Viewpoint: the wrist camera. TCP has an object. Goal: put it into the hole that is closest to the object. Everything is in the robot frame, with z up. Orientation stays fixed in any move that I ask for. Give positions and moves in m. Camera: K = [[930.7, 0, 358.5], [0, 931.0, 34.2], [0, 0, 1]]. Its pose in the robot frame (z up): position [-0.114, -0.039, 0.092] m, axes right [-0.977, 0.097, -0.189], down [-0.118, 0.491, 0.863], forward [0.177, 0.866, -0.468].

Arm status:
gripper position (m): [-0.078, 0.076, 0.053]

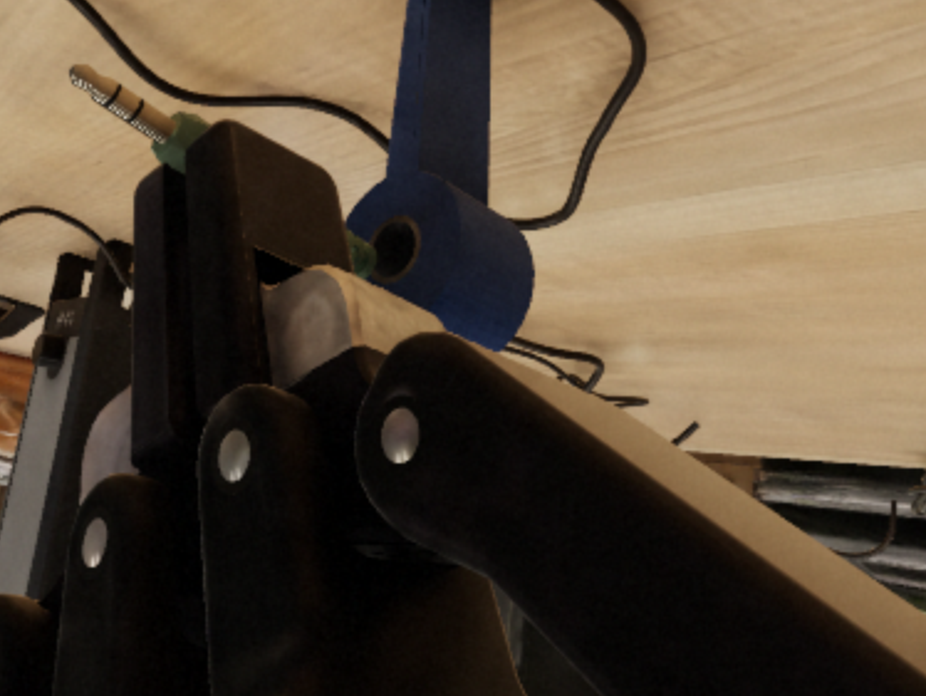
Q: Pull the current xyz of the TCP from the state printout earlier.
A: [-0.078, 0.076, 0.053]
